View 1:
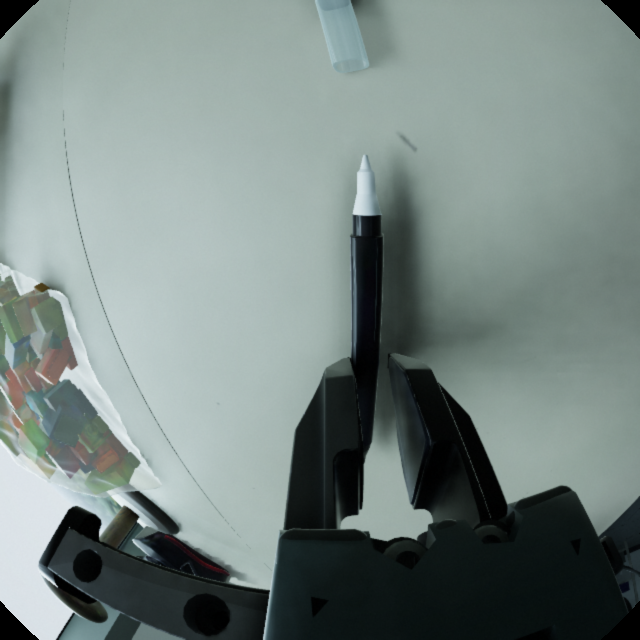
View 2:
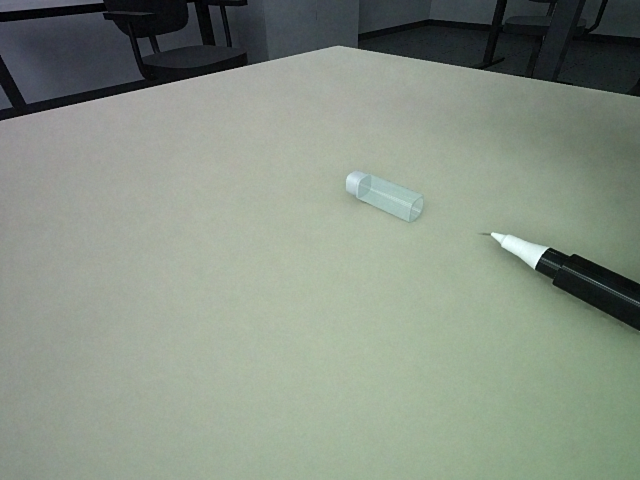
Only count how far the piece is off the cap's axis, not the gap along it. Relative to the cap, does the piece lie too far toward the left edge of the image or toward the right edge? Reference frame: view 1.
It lies too far toward the left edge.

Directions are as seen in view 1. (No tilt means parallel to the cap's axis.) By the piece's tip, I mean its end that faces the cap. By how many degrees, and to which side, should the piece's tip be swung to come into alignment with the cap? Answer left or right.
8.1 degrees, left

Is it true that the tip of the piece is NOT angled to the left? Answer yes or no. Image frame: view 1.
yes

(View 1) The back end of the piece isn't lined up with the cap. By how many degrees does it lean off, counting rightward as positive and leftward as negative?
-8.1°

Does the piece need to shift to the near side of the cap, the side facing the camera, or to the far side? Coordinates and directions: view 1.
far

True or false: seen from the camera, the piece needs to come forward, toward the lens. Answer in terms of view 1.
False

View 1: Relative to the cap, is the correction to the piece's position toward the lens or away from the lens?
Away from the lens
